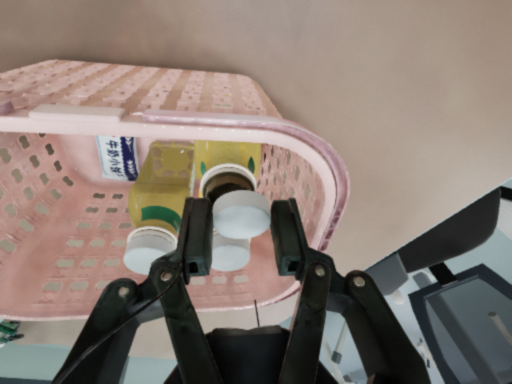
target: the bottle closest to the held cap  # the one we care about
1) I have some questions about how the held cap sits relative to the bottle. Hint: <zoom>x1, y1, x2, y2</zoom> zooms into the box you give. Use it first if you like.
<zoom>180, 140, 310, 270</zoom>
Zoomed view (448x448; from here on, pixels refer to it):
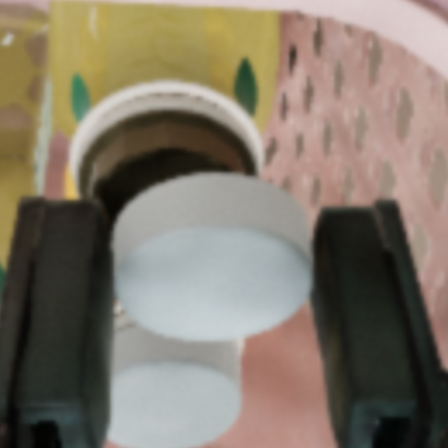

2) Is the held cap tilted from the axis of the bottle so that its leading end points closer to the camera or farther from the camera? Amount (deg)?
Closer, 9 degrees

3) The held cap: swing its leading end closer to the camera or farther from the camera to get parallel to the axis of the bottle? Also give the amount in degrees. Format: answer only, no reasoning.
Farther, 9 degrees

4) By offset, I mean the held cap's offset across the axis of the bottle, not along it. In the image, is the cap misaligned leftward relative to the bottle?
No

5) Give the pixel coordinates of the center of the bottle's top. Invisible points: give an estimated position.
(169, 211)

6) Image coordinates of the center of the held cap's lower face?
(212, 237)

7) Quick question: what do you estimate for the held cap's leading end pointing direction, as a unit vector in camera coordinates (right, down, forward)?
[-0.08, -0.75, 0.66]

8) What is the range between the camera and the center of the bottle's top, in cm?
17.8 cm

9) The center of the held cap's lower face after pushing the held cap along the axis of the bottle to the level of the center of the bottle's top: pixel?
(209, 208)

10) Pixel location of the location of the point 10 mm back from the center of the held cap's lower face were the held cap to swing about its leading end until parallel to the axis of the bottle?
(215, 273)

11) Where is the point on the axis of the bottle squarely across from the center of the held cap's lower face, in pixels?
(171, 240)
